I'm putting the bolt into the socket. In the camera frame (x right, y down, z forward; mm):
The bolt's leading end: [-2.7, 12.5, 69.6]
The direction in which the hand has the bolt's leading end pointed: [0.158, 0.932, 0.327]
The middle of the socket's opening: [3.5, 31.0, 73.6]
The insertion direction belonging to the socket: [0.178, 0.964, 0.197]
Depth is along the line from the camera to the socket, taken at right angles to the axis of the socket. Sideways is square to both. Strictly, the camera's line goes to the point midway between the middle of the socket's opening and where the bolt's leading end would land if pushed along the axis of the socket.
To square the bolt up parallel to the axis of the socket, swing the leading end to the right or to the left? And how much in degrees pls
0 degrees
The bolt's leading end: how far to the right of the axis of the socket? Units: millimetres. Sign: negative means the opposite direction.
-3
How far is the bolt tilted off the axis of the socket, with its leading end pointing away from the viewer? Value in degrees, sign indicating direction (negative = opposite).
8
